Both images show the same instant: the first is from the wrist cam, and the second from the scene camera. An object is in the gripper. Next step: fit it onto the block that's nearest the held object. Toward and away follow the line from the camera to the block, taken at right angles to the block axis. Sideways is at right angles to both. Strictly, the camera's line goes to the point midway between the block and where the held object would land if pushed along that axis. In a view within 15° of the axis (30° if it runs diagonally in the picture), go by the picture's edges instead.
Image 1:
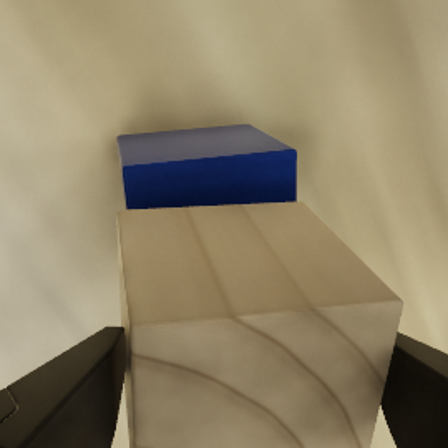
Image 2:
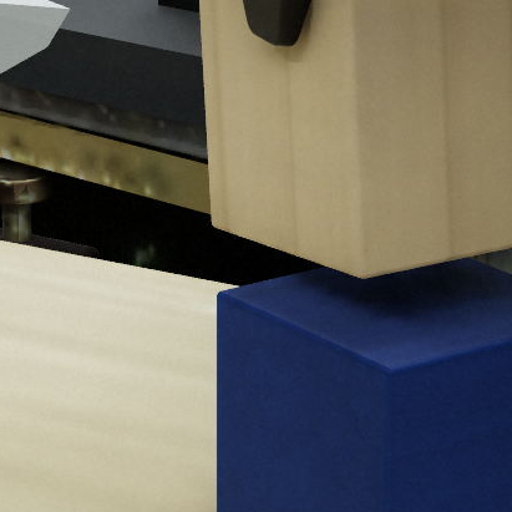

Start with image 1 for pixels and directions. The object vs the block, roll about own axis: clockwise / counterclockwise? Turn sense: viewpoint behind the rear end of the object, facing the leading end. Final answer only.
clockwise

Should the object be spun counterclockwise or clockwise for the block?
Counterclockwise

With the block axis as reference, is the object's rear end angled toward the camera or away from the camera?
away

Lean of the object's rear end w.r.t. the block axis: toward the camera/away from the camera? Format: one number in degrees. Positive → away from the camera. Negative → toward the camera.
5

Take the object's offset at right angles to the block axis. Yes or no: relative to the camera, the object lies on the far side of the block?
Yes

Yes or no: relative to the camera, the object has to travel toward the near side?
Yes
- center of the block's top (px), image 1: (217, 241)
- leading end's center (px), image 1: (210, 286)
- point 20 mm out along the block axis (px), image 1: (233, 269)
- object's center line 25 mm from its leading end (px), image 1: (232, 341)
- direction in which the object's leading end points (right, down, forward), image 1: [-0.22, -0.40, 0.89]
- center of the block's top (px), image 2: (411, 301)
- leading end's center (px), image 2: (401, 229)
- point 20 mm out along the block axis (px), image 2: (414, 196)
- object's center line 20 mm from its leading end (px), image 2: (397, 122)
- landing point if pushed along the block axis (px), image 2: (400, 283)
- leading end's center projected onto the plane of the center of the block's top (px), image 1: (203, 271)

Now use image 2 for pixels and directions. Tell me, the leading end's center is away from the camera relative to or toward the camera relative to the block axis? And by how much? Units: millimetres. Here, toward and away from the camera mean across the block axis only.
10.3 mm away

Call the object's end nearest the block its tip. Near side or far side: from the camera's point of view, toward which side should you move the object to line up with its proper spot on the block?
Near side
